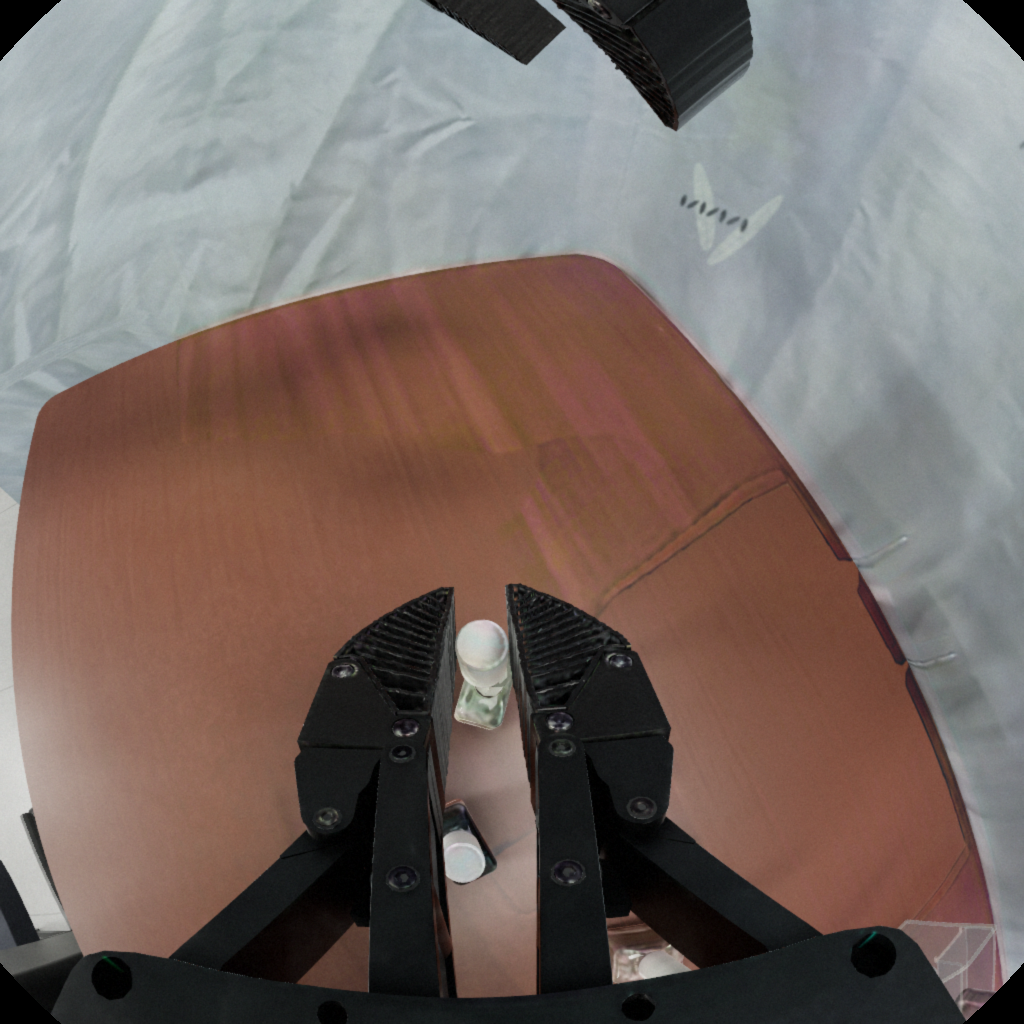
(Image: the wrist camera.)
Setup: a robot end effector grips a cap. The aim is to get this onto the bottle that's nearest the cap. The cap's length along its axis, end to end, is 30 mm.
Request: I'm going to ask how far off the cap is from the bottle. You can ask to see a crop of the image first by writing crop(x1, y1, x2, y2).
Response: crop(410, 630, 510, 730)
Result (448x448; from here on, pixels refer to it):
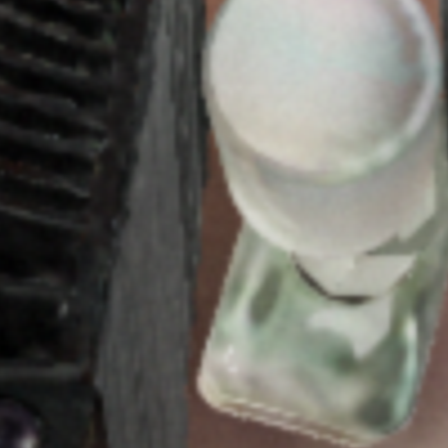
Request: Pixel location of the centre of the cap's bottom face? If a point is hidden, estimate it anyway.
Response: (328, 158)
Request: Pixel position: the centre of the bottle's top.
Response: (384, 190)
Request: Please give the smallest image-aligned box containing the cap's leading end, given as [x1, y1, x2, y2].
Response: [225, 60, 431, 258]
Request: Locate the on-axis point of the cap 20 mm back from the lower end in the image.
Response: (324, 99)
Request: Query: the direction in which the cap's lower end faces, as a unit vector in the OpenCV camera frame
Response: [-0.04, 0.51, 0.86]
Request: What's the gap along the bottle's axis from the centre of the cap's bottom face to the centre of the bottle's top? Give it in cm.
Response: Unclear when looking along the axis: roughly 0.2 to 2.1 cm. A side view would settle it.
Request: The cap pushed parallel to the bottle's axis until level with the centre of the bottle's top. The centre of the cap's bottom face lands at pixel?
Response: (314, 189)
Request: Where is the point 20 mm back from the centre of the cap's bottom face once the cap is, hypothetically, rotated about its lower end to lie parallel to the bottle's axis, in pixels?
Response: (352, 104)
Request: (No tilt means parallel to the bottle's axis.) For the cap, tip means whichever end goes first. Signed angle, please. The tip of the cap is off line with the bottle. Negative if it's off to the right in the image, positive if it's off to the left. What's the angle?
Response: -6°
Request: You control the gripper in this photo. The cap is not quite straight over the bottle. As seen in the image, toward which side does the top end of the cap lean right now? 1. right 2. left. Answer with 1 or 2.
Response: 2
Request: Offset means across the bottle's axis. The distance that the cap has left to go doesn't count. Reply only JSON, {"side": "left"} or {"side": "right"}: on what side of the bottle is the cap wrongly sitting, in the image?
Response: {"side": "left"}
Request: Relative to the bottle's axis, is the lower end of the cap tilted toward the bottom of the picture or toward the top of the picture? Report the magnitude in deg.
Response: 1° down
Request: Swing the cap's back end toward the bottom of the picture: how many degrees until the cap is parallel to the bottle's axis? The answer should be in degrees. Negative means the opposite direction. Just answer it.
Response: 1
